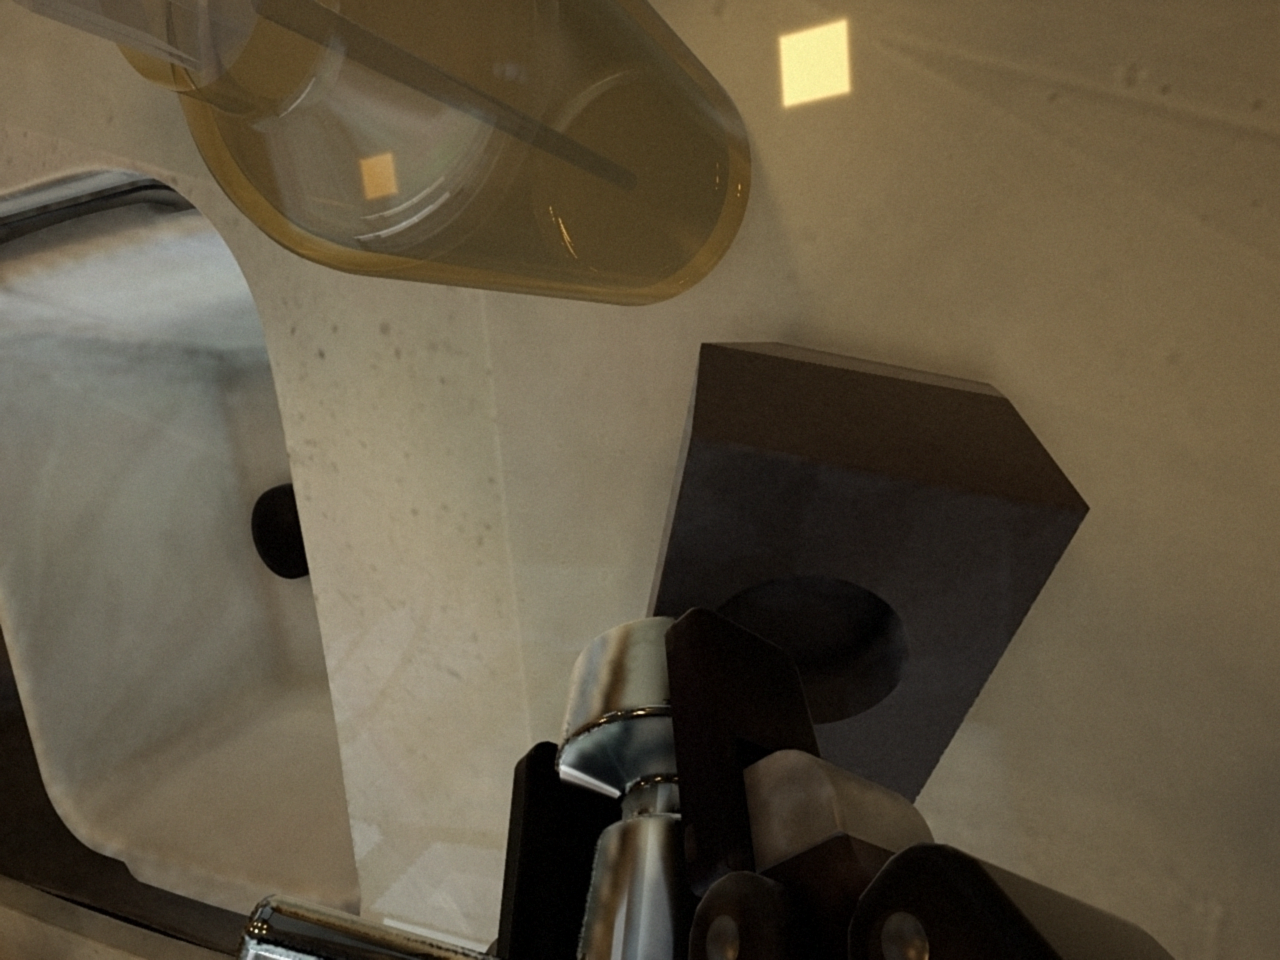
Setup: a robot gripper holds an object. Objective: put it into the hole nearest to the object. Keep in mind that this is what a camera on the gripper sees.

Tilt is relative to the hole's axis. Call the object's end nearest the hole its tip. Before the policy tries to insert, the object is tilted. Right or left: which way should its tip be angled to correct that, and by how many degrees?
Right, 2 degrees
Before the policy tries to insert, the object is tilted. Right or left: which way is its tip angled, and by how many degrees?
Left, 2 degrees
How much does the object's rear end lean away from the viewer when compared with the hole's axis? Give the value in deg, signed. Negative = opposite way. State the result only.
4
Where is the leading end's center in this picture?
(674, 685)
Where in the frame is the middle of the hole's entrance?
(802, 655)
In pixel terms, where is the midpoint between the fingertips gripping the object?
(645, 700)
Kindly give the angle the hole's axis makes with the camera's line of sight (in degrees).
46°
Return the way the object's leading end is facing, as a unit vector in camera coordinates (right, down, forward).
[0.07, -0.58, 0.81]
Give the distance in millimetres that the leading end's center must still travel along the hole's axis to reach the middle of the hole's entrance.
8.0 mm
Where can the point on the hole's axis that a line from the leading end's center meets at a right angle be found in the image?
(806, 690)
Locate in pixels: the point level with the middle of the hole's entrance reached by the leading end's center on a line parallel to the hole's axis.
(677, 652)
